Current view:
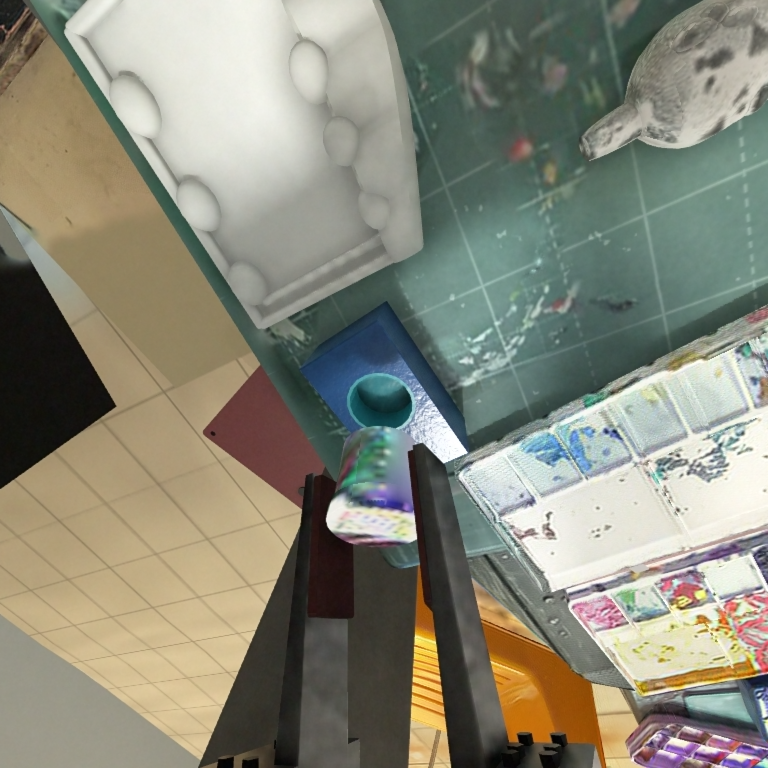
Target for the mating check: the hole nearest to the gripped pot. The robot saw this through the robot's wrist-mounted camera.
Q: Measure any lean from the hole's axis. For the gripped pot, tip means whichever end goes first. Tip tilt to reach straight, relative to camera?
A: 16° away from the camera.
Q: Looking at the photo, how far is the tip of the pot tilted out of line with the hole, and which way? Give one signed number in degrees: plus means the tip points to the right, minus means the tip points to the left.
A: -9°
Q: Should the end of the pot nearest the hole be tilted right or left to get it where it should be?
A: right
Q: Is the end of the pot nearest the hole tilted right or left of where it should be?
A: left
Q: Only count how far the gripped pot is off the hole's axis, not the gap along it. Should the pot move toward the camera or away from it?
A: away
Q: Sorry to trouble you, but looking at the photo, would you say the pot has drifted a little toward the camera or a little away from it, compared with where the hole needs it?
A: toward
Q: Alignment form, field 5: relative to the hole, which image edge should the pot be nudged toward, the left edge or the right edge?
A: Left edge
